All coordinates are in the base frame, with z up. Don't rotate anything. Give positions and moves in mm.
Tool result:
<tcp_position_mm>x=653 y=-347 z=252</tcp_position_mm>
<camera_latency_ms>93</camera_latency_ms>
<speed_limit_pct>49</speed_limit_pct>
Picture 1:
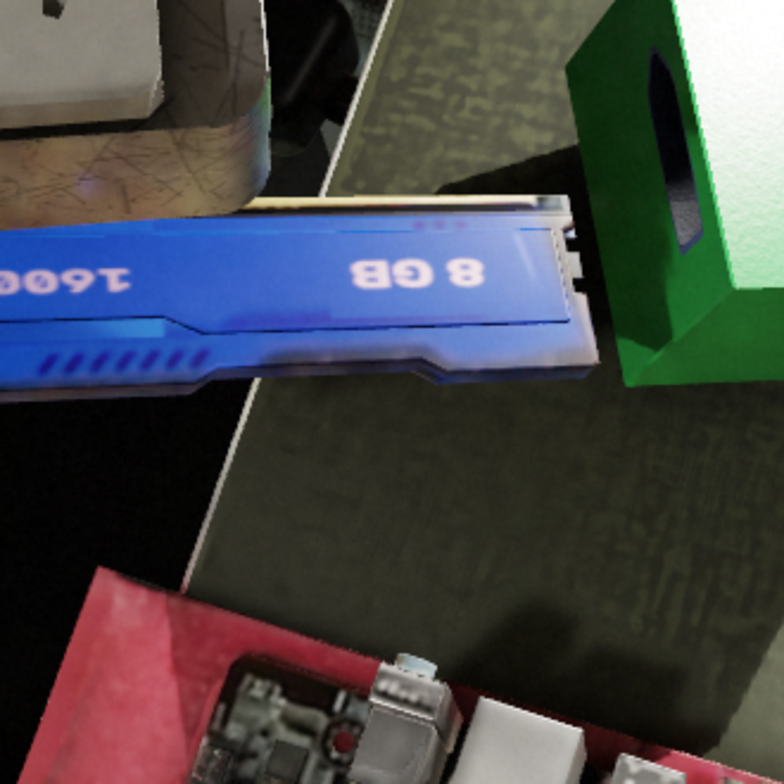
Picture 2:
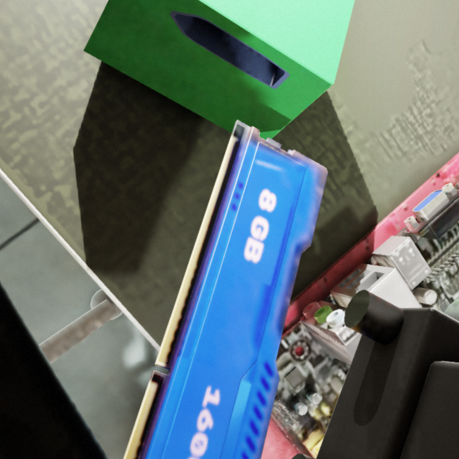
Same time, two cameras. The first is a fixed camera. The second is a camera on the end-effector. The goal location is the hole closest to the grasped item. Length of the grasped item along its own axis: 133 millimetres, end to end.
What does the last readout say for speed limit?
49%
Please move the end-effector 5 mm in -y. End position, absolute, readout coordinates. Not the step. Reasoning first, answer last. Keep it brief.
Now at x=653 y=-347 z=252
Move by x=0 y=-5 z=0
x: 653 + 0 = 653
y: -347 - 5 = -352
z: 252 + 0 = 252
Answer: x=653 y=-352 z=252
